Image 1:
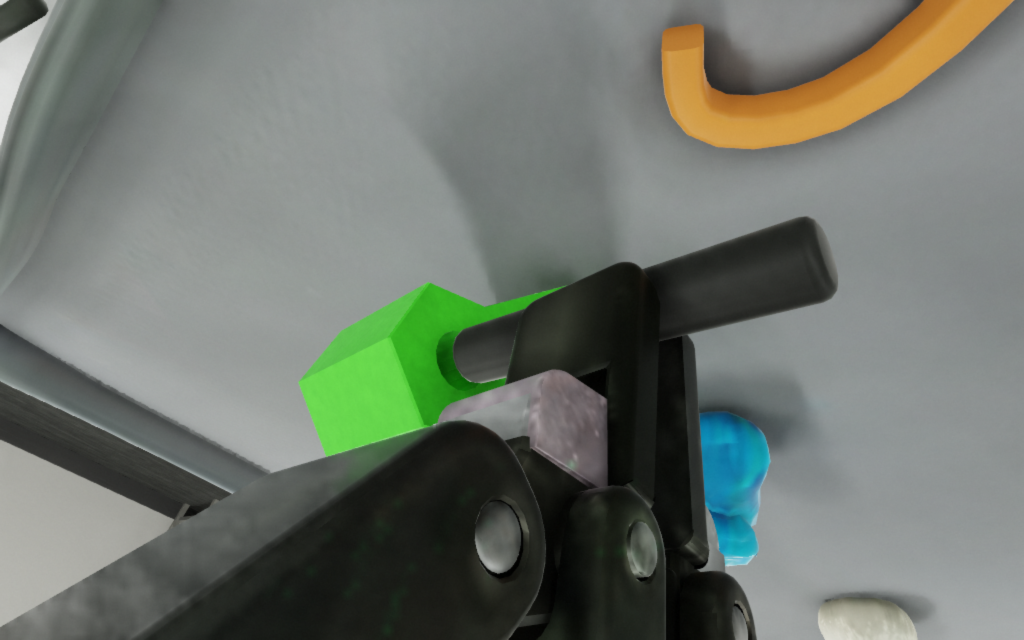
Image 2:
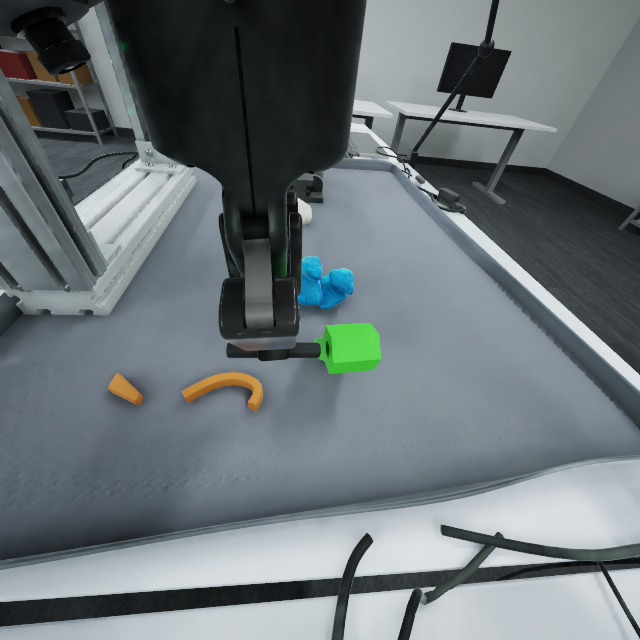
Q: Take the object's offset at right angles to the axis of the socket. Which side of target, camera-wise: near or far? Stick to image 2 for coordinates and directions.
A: Near.
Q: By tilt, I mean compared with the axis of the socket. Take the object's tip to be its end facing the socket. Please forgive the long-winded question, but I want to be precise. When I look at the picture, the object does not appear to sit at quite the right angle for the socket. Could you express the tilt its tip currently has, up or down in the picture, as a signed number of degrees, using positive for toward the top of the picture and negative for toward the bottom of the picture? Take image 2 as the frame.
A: -4.2°
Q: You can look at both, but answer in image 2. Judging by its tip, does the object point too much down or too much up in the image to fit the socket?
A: down
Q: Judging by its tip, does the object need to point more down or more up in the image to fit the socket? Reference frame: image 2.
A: up
